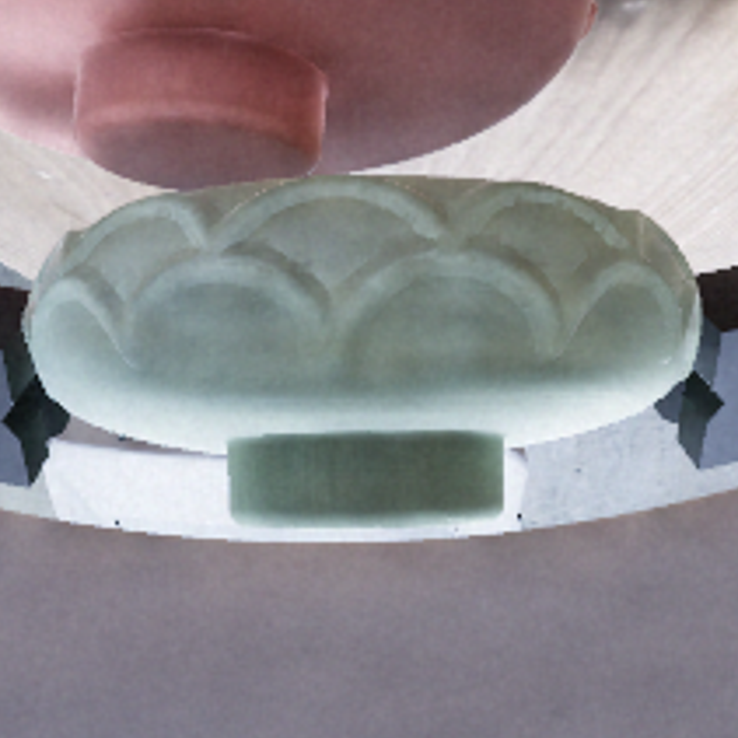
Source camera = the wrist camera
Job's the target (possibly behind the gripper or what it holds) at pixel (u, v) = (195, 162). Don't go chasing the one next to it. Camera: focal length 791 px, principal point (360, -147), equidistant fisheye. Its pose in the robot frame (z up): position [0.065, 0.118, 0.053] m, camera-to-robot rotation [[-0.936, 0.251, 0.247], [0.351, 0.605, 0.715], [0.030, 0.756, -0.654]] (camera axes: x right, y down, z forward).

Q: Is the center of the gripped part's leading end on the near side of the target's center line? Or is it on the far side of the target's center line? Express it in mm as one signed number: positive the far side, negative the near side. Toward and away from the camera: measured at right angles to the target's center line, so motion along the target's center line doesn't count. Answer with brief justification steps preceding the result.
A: Leading end at (361, 284), target at (195, 162)
Gap along the axis ≈ 11.1 mm
Pushed straight on, it lands at (358, 188)
Its miss has a component of 21.3 px to the far side
Scale that way ≈ 2.75 px/mm
Offset = 21.3 / 2.75 = 7.7 mm
=> 7.7
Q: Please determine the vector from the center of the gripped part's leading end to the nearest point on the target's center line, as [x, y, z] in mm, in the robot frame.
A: [12.2, -14.5, 0.0]
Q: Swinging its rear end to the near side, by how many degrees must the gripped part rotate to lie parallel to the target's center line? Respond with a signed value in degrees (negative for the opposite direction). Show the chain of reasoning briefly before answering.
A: If it were straight, the gripped part would be seen about 80° from end-on
It's seen about 72° from end-on
Its rear end leans 80 - 72 = 8° to the near side, so its leading end points to the far side
=> -8
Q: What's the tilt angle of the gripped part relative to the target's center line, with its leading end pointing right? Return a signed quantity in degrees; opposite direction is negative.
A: 1
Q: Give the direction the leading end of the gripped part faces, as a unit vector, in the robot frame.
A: [0.04, 0.14, -0.99]
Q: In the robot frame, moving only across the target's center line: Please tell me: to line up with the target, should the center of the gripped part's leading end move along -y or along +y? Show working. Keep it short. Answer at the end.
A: Move right ≈ -17.3 mm, along [-0.90, 0.44, 0.00]
Move to the far side ≈ -7.7 mm, along [0.44, 0.90, 0.00]
y: -17.3 × 0.44 + -7.7 × 0.9 = -14.5 mm
=> -y
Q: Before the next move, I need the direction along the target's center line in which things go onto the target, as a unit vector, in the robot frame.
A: [0.00, 0.00, -1.00]
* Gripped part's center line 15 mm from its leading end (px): (364, 418)
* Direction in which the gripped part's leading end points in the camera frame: [-0.02, -0.66, 0.76]
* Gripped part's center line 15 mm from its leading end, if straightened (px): (366, 420)
